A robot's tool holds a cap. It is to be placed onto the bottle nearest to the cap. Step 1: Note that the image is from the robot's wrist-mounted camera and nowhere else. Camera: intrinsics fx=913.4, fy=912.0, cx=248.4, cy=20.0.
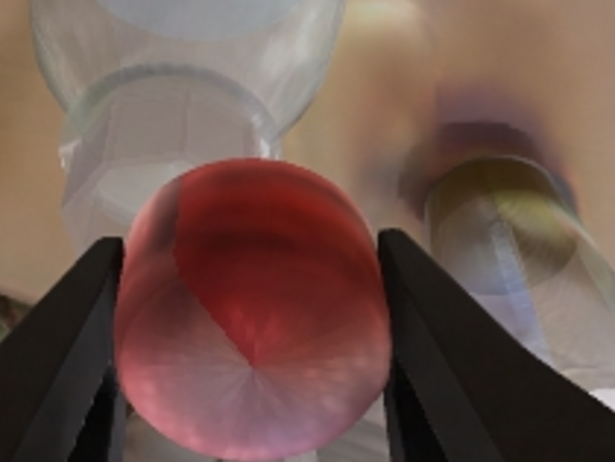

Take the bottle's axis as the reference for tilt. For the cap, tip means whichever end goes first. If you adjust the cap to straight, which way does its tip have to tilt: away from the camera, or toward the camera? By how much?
Toward the camera, 7 degrees

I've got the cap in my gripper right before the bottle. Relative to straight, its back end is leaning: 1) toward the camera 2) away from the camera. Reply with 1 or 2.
1

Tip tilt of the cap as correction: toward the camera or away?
As correction, the tip should be tilted 7° toward the camera.

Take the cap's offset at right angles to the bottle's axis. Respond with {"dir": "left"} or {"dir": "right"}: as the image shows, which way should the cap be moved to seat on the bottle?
{"dir": "left"}

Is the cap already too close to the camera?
No
